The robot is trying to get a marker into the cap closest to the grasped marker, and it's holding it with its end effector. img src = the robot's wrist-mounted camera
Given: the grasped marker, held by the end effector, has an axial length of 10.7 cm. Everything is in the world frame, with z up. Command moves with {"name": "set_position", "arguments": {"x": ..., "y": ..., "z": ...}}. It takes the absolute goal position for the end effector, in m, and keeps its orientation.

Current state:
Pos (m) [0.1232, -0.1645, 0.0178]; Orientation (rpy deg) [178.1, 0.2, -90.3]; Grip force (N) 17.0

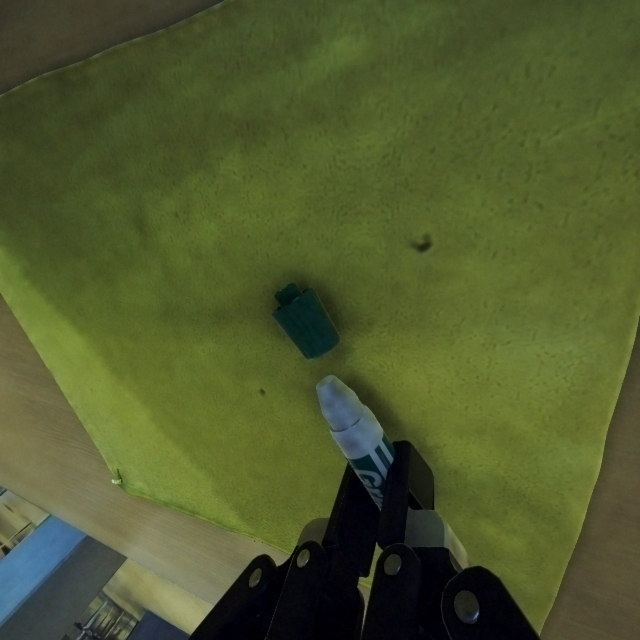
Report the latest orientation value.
[178.1, 0.2, -90.3]
